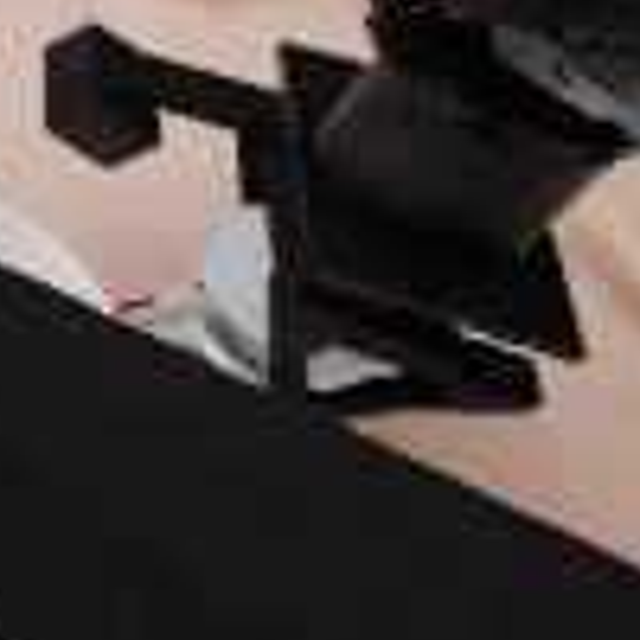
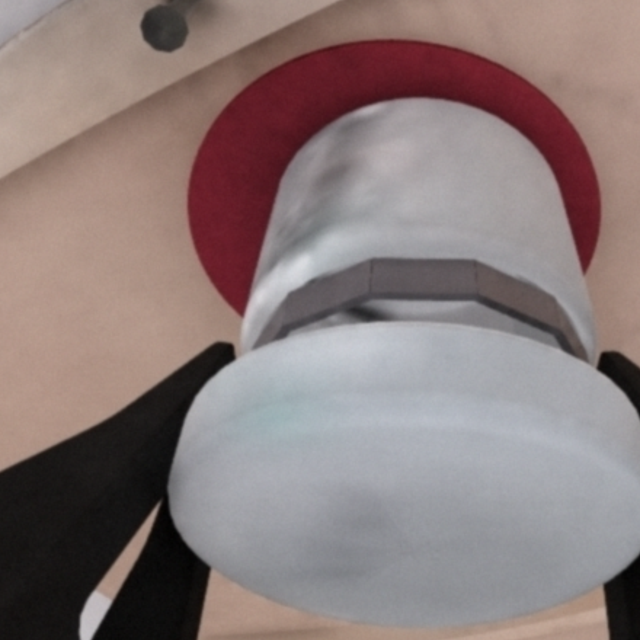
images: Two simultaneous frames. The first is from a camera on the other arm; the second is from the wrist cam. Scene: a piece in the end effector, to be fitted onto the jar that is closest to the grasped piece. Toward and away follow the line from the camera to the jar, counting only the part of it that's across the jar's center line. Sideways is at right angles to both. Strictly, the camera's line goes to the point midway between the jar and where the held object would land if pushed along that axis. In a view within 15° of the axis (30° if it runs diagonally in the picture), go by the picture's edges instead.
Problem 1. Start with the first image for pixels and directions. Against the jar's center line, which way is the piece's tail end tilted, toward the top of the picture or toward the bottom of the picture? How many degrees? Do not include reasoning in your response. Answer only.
down, 0.8°
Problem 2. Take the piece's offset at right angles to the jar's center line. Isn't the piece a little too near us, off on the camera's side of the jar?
Yes
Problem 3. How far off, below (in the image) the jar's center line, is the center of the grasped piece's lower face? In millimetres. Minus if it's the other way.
-6.0
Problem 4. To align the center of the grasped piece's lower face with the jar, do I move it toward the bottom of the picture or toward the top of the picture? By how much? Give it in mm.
down, 6.0 mm
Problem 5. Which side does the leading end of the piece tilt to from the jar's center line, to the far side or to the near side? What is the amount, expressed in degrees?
far side, 1.1°
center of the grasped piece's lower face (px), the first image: x=292, y=295
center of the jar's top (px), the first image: x=289, y=325
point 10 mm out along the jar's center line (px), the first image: x=306, y=312
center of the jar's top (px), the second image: x=419, y=414
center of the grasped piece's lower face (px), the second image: x=413, y=479
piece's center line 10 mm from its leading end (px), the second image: x=411, y=545
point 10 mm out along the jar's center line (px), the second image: x=420, y=467
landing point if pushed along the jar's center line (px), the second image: x=413, y=381
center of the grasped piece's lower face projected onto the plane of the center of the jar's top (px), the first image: x=264, y=318
